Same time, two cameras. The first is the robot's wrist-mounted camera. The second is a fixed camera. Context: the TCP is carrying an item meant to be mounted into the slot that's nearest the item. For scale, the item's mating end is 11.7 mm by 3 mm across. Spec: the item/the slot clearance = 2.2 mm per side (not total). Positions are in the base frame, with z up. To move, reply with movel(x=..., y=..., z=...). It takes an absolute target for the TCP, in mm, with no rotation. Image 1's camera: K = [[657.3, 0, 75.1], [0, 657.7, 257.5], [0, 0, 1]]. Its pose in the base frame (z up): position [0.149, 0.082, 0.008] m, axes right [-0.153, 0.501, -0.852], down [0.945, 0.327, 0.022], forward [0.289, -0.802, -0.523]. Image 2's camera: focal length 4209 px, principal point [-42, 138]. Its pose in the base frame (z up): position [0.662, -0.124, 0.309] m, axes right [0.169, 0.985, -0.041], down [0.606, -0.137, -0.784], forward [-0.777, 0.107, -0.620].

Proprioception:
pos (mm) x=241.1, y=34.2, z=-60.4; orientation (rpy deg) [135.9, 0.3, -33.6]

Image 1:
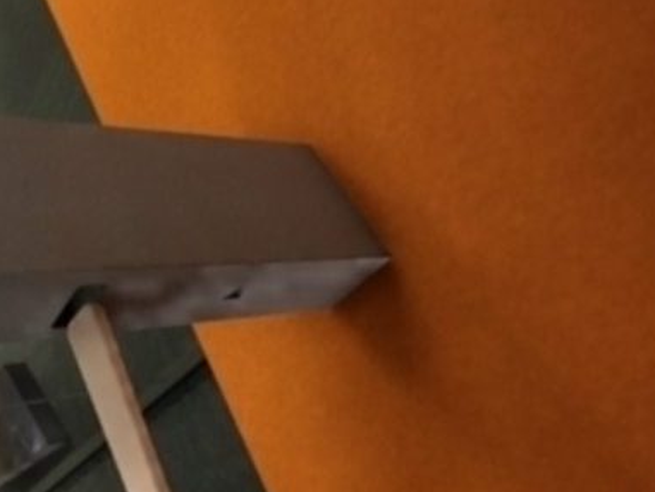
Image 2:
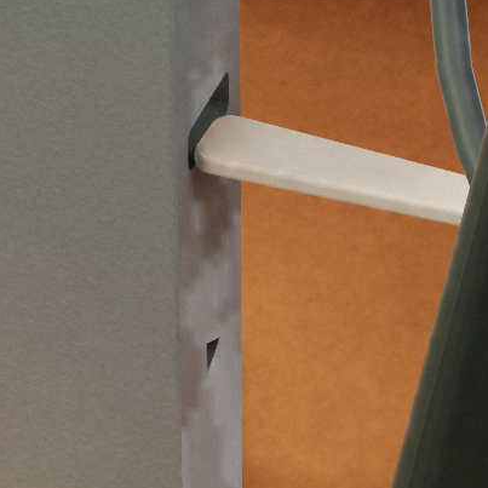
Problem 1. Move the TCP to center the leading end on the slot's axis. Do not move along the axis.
movel(x=239.2, y=35.4, z=-58.7)
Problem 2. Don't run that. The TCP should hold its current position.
movel(x=241.1, y=34.2, z=-60.4)
